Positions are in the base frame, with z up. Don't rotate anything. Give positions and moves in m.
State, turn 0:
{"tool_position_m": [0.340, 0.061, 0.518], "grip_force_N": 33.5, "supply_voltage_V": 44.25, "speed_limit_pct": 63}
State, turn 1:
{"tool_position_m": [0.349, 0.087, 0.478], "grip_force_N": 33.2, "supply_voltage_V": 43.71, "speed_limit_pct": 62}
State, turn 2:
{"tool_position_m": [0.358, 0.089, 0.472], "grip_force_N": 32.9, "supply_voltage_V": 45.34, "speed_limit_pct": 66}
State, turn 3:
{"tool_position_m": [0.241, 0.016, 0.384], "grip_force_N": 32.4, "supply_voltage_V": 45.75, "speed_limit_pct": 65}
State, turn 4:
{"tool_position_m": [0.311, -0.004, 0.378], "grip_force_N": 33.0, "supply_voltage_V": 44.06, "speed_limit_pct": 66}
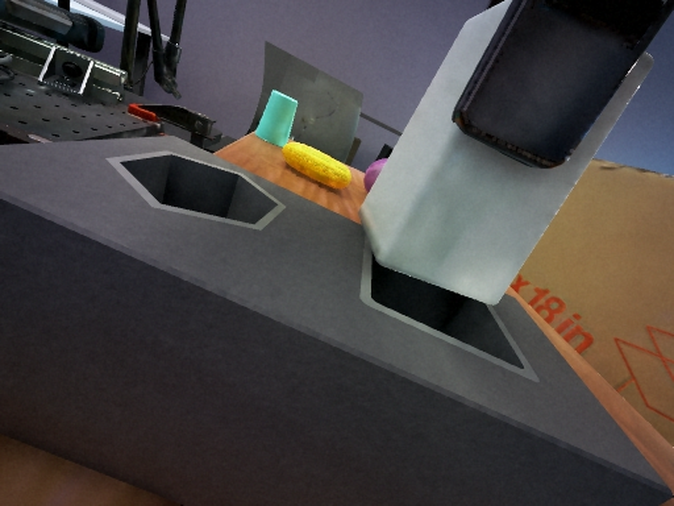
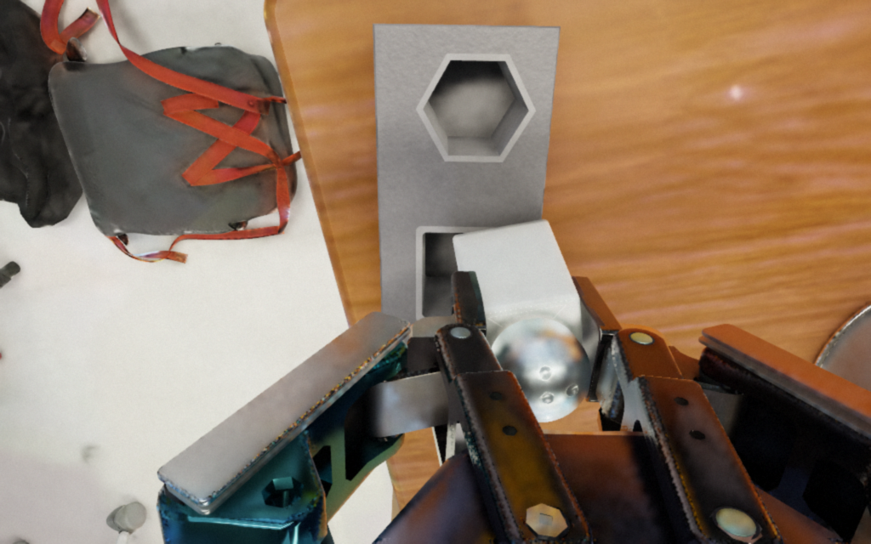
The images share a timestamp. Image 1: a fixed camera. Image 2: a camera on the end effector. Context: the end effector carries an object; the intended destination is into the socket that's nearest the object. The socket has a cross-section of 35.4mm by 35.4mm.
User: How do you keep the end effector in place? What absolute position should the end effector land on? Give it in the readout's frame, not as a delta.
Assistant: [0.311, -0.004, 0.378]
